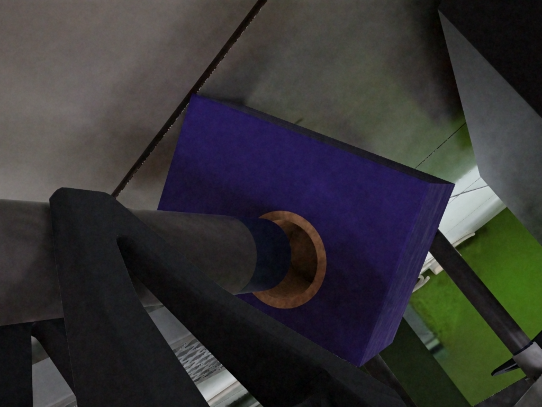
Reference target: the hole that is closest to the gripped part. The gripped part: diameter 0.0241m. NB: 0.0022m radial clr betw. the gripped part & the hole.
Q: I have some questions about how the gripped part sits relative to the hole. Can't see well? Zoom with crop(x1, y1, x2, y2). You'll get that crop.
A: crop(160, 110, 360, 310)
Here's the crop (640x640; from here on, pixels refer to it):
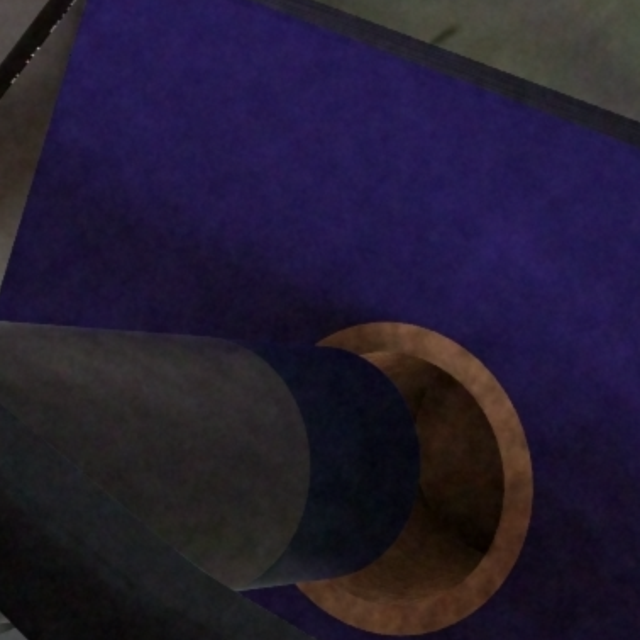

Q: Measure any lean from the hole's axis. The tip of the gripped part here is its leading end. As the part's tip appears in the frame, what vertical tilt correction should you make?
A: Tip tilted up

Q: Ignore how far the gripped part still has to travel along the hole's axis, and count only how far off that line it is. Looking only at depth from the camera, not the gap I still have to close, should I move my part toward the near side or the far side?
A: Toward the far side.

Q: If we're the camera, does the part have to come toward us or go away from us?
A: away from us

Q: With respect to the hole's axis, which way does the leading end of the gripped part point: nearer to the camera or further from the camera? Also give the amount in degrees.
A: 0°

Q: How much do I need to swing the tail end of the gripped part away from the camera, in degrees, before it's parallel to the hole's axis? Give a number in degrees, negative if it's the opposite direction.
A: 0

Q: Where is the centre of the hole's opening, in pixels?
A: (388, 478)

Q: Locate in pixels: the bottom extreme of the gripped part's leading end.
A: (339, 577)

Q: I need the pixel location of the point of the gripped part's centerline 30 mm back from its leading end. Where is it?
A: (151, 466)

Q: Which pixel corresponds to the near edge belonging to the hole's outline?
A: (501, 455)

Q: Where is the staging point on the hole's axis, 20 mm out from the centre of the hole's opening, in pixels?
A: (300, 498)

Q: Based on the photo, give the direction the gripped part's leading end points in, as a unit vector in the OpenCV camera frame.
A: [0.49, 0.06, 0.87]

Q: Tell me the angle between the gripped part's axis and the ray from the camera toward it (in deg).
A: 31°

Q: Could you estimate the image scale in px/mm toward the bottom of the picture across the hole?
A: 8.9

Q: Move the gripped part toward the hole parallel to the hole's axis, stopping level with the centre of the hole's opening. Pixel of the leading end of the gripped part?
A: (406, 445)
